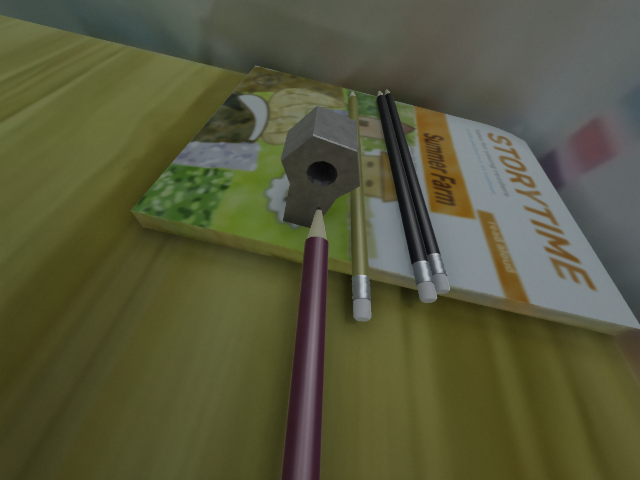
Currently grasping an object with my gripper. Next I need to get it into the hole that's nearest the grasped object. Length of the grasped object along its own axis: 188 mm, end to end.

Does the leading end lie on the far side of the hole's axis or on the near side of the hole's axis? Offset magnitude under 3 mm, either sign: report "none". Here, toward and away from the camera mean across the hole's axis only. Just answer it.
Far side
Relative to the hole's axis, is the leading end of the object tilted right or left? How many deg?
1° left
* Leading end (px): (319, 202)
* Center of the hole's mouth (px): (321, 174)
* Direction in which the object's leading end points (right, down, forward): [0.05, -0.83, 0.56]
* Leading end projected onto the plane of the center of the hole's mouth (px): (321, 182)
